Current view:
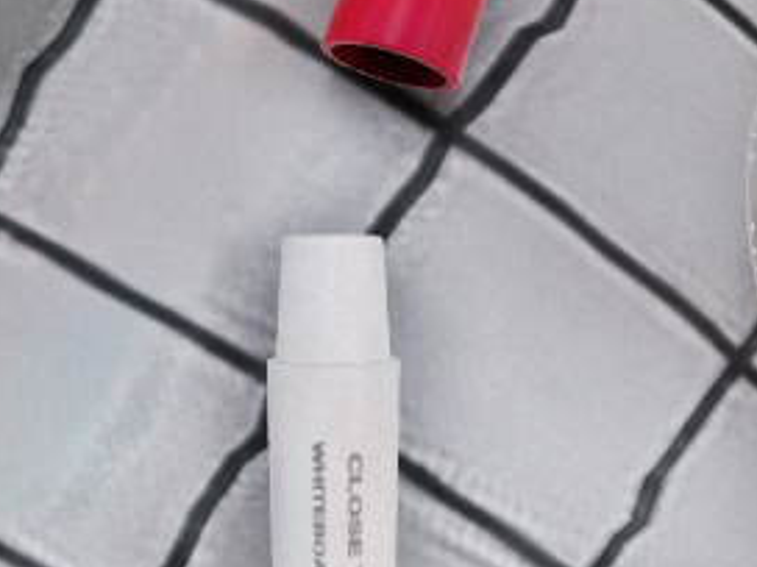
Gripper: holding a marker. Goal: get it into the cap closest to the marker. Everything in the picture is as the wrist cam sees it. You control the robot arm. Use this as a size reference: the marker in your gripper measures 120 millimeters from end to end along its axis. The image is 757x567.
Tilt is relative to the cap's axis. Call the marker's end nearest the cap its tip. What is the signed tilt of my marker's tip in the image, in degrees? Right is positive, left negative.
-17°

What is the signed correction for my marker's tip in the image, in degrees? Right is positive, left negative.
17°

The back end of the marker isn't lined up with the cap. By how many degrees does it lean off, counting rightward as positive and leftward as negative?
+17°
